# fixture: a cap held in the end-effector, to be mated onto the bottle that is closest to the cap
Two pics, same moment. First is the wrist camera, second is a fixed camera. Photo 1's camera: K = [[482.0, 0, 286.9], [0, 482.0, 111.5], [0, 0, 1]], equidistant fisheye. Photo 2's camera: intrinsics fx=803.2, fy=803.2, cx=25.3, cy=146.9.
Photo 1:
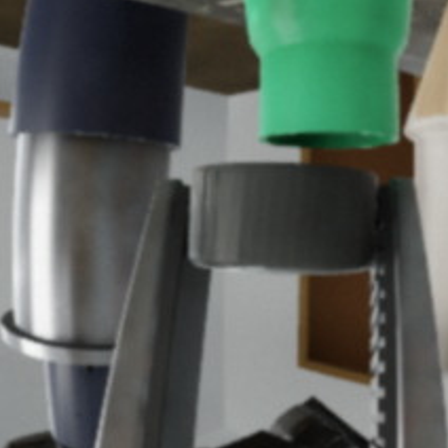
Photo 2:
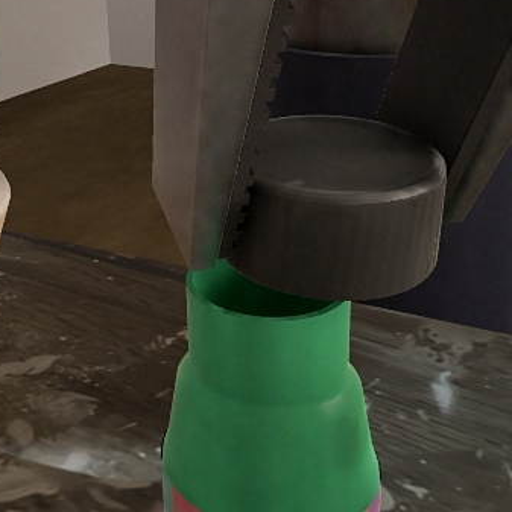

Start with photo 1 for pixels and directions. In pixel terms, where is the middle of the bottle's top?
[329, 141]
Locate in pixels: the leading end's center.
[284, 176]
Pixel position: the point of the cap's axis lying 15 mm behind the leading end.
[282, 254]
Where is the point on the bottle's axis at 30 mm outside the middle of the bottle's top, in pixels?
[327, 291]
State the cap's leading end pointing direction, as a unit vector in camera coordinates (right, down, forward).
[0.03, -0.97, 0.25]
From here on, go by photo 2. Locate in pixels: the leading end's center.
[321, 243]
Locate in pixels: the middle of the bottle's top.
[266, 279]
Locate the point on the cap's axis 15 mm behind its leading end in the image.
[326, 164]
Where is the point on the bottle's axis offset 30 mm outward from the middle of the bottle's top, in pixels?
[265, 118]
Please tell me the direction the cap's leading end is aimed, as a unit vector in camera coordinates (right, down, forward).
[0.08, 0.92, 0.38]
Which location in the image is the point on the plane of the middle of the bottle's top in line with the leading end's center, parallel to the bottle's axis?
[320, 281]
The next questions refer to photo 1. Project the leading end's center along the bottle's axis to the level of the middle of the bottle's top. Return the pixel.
[285, 139]
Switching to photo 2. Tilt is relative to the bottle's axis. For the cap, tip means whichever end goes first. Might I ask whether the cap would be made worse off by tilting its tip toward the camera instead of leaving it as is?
No
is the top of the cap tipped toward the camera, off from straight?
yes
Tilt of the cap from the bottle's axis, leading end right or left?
left
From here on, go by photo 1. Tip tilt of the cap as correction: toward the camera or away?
As correction, the tip should be tilted 4° toward the camera.
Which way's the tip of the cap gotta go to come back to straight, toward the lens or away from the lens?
Toward
